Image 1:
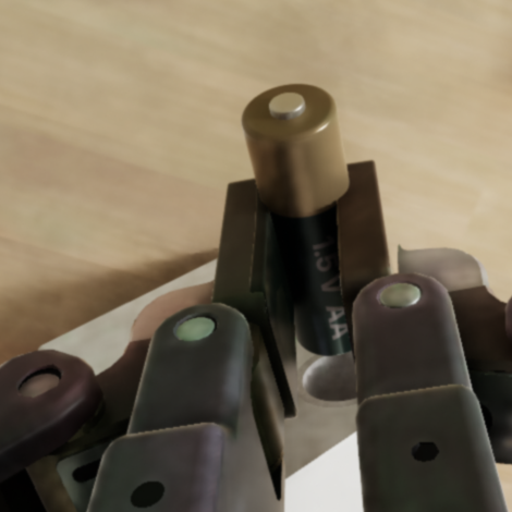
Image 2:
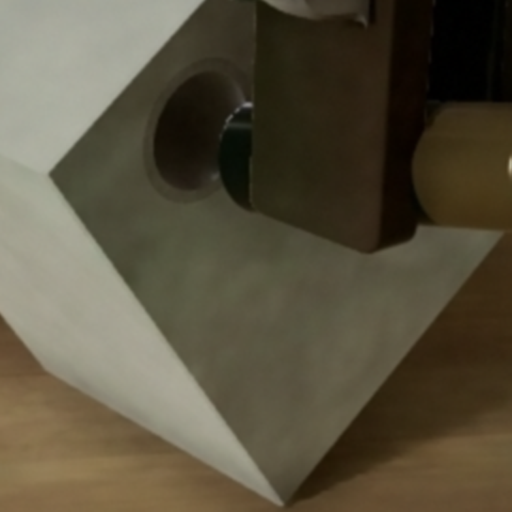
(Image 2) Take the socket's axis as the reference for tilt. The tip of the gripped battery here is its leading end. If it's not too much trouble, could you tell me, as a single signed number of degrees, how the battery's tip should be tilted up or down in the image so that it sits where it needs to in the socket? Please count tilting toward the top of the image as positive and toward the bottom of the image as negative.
+14°
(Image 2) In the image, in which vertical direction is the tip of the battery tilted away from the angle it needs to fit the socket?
Down
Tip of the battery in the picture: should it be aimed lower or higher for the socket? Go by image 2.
higher
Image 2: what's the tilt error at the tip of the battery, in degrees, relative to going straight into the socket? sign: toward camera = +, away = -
-9°
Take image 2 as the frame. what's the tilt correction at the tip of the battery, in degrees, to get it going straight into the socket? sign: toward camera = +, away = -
+9°
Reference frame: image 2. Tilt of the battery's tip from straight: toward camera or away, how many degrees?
Away, 9°
